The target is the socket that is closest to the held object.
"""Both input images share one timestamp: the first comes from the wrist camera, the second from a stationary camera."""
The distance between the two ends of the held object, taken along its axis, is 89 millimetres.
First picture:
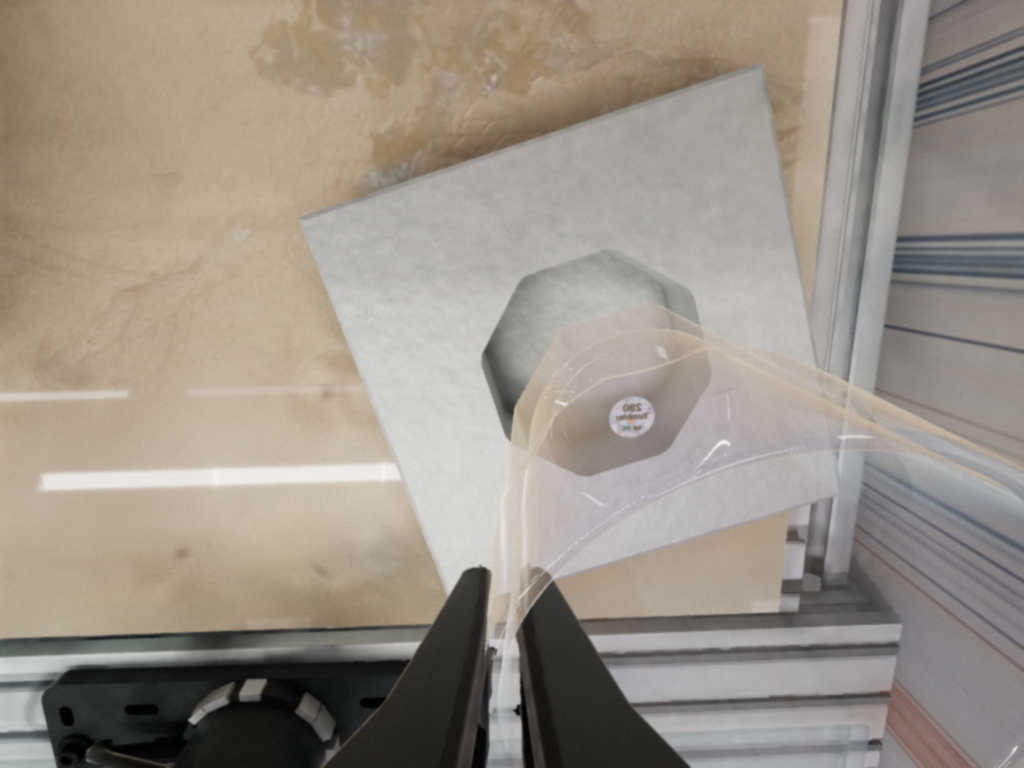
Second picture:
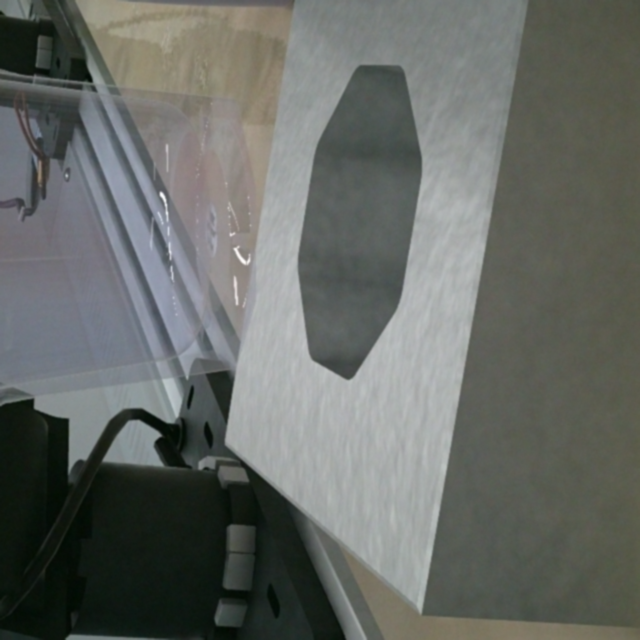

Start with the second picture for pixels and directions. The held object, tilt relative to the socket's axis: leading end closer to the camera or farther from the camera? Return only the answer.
Closer
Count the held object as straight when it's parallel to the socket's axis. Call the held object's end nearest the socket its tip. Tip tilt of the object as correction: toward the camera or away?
As correction, the tip should be tilted 3° away from the camera.
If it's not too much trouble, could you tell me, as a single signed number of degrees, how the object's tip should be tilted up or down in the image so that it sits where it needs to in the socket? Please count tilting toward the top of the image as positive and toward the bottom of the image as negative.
-9°
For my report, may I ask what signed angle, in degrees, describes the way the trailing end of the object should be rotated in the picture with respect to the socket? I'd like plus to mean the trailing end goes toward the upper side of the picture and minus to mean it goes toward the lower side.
+9°
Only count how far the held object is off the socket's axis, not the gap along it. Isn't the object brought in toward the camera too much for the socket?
Yes
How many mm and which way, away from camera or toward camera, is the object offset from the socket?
1.1 mm toward the camera.
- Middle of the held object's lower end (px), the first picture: (629, 412)
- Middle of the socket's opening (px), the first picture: (597, 368)
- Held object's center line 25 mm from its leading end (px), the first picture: (653, 458)
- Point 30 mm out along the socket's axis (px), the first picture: (617, 390)
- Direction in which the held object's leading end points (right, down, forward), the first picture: [-0.04, -0.39, 0.92]
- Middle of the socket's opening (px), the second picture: (354, 219)
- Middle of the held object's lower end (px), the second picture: (225, 230)
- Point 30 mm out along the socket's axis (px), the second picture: (232, 201)
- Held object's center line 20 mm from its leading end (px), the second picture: (137, 231)
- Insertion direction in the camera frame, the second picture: [0.93, 0.12, 0.34]
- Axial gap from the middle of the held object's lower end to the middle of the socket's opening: 31.1 mm
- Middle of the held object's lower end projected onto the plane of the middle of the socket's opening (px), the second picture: (351, 248)
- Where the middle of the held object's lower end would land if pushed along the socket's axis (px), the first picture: (607, 385)
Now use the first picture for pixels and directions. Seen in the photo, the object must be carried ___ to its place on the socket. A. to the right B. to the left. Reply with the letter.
B
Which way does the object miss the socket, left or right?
right
